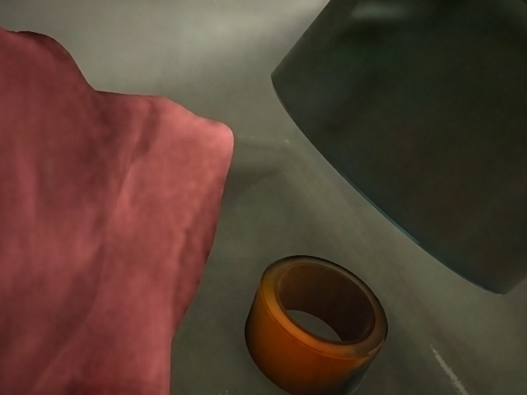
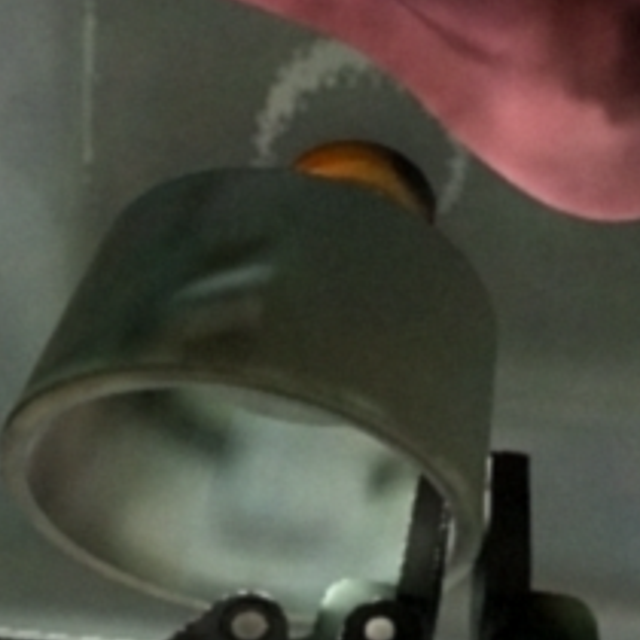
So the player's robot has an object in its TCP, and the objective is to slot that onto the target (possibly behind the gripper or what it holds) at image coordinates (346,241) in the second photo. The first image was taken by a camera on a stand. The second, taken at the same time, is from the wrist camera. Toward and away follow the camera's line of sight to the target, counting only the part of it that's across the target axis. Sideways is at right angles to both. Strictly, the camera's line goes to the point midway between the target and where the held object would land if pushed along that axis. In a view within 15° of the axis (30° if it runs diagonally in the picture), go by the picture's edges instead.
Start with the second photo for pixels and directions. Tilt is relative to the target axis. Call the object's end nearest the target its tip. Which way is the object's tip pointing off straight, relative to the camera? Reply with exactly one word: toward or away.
toward

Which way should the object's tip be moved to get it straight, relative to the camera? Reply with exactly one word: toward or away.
away

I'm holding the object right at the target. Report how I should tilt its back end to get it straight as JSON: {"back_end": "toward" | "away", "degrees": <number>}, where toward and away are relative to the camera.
{"back_end": "toward", "degrees": 25}

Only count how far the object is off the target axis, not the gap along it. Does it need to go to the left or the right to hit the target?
right

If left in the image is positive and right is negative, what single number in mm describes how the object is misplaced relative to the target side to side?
+4.4 mm
